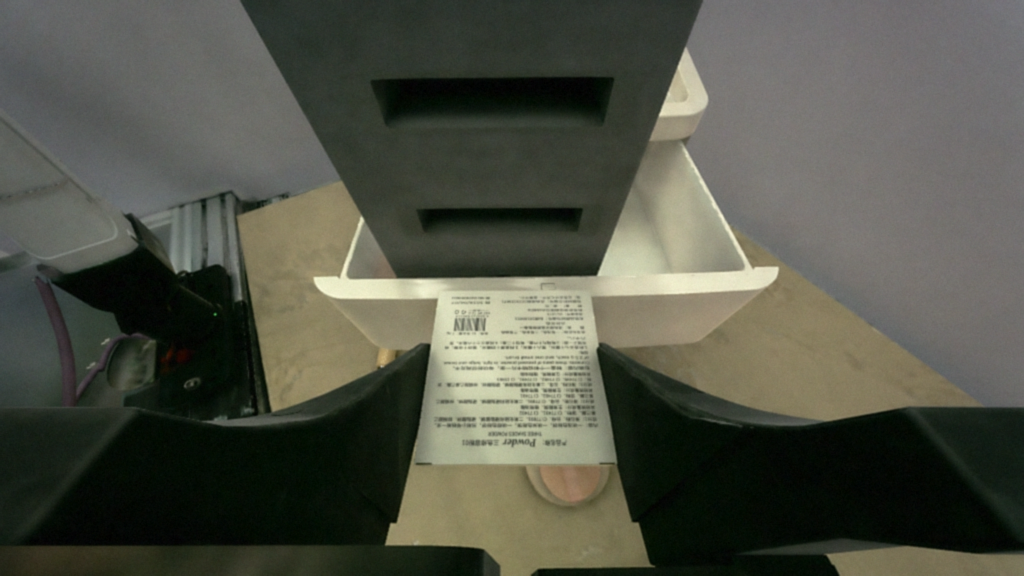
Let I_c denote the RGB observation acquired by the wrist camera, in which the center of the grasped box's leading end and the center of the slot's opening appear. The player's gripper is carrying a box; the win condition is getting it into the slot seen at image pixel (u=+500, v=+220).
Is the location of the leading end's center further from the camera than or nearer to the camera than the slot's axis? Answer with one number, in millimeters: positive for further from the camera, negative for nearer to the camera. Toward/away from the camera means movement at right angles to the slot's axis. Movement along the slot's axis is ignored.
+31.4
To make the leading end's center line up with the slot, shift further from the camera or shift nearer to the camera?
nearer
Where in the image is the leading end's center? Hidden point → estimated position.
(514, 297)
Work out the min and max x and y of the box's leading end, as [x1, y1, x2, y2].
[438, 289, 590, 304]
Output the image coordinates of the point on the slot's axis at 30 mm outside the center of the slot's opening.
(498, 270)
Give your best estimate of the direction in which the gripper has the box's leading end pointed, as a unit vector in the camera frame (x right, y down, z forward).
[0.00, -0.85, 0.53]
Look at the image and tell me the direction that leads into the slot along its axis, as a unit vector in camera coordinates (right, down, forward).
[0.00, -0.84, 0.55]
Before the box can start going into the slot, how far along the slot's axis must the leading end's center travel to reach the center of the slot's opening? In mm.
24.6 mm
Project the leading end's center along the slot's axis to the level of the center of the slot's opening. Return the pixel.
(514, 260)
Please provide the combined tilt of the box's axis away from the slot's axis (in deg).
1
